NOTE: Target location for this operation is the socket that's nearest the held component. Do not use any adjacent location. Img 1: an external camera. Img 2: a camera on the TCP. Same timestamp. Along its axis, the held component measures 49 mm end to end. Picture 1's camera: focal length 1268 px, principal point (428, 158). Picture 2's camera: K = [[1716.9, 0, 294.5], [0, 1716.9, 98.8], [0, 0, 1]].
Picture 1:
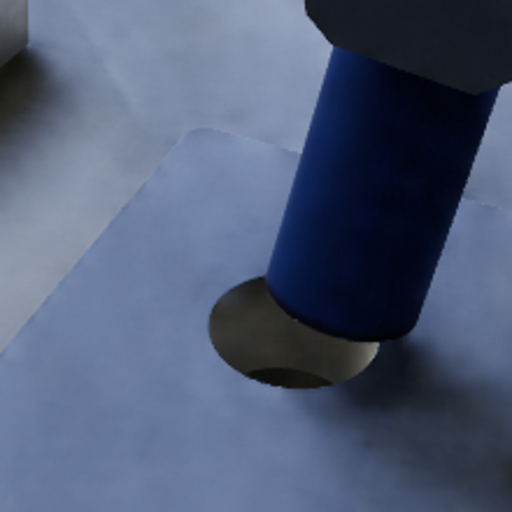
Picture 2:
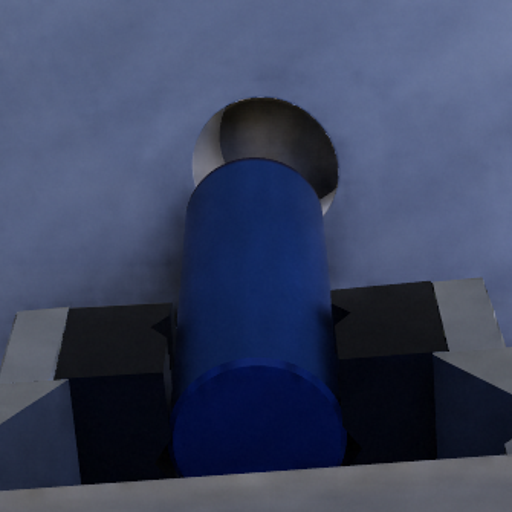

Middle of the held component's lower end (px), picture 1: (341, 299)
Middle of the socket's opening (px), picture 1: (295, 327)
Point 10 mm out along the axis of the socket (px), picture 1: (305, 250)
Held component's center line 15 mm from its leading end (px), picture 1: (384, 166)
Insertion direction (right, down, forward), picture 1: [-0.16, 0.83, 0.54]
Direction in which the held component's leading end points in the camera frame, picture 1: [-0.30, 0.88, 0.37]
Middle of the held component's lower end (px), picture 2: (254, 219)
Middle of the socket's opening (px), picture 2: (264, 169)
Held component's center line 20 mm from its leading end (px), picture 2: (255, 295)
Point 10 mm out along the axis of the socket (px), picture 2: (246, 194)
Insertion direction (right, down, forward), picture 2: [0.18, -0.23, 0.95]
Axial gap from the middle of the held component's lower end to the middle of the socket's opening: 6 mm
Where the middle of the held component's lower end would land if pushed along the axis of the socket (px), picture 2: (264, 205)
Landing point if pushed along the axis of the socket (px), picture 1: (334, 341)
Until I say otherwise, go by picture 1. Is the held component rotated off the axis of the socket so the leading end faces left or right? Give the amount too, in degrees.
8 degrees left
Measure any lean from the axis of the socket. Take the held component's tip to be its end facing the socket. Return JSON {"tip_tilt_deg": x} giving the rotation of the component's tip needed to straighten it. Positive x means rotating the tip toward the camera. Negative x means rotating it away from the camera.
{"tip_tilt_deg": -10}
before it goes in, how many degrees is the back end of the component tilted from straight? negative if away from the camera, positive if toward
-10°
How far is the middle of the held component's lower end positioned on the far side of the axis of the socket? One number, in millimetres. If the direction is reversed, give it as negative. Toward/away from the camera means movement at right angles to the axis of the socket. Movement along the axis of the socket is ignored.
-1
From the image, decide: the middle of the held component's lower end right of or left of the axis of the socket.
Right
